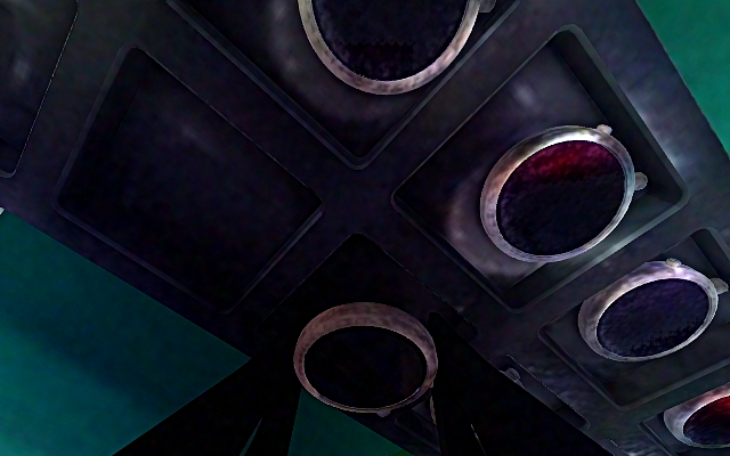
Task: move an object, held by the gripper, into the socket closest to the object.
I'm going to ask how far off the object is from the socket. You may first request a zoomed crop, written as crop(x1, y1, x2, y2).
crop(170, 66, 560, 456)
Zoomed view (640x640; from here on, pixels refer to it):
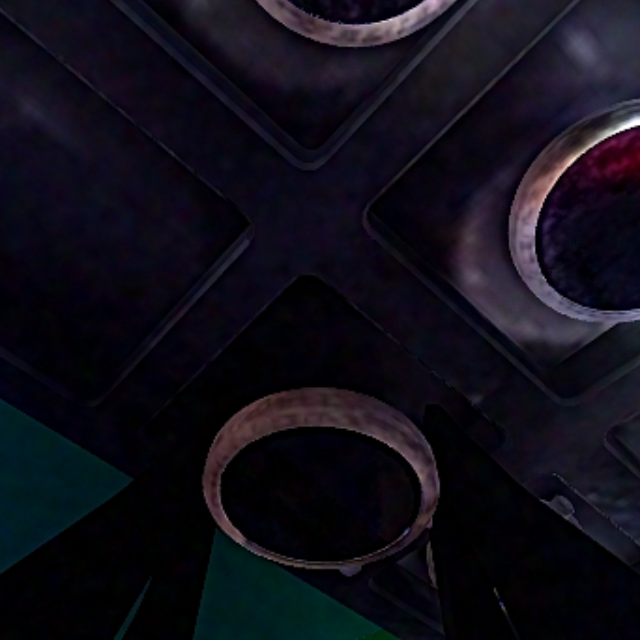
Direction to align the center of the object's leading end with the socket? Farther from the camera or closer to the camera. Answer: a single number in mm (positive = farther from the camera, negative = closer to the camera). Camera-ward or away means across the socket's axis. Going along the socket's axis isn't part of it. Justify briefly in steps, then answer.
Leading end at (321, 466), socket at (322, 440)
Gap along the axis ≈ 12.9 mm
Pushed straight in, it lands at (322, 421)
Its miss has a component of 18.9 px closer to the camera
Scale that way ≈ 3.3 px/mm
Offset = 18.9 / 3.3 = 5.7 mm
Final answer: 5.7
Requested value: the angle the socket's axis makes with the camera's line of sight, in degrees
45 degrees
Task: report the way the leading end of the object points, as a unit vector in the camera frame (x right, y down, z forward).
[0.03, -0.46, 0.89]
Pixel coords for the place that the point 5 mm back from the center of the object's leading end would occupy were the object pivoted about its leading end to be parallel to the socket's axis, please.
(320, 487)
